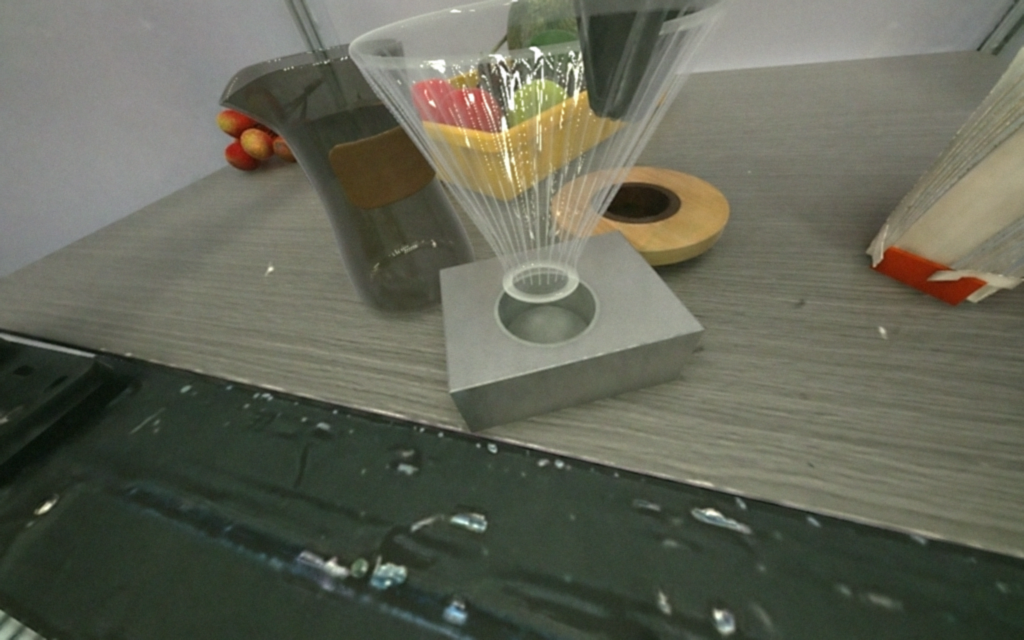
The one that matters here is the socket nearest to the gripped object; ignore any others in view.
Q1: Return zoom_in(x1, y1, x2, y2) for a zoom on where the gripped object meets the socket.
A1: zoom_in(300, 0, 820, 520)
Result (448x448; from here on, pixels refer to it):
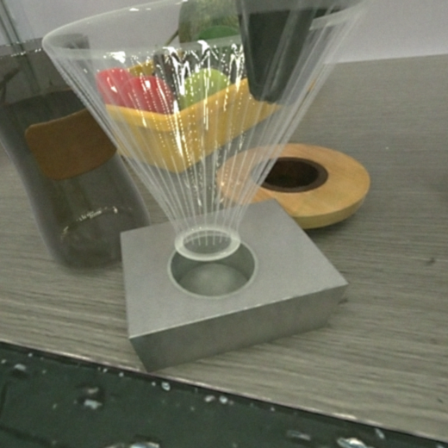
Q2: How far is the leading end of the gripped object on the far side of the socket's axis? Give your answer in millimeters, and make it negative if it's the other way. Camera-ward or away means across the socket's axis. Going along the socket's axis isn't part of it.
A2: 2.9
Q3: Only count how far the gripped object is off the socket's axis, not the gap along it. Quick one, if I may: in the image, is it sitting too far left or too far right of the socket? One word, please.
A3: left
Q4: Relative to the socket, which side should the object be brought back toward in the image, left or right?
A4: Right
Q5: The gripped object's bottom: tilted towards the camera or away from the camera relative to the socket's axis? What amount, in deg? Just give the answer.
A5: 10° towards
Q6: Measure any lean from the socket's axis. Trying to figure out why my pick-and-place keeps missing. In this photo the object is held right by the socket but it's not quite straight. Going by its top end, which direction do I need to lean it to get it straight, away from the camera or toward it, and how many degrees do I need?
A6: Toward the camera, 10°
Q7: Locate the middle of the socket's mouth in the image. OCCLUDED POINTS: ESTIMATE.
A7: (211, 262)
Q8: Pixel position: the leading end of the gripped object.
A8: (207, 243)
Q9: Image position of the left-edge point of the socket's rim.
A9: (170, 265)
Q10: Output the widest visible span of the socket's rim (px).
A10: 84
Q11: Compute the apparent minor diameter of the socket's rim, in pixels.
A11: 60
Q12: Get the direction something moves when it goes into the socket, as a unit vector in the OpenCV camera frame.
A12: [0.11, 0.66, 0.74]
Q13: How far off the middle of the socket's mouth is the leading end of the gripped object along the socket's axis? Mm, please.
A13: 11.8 mm
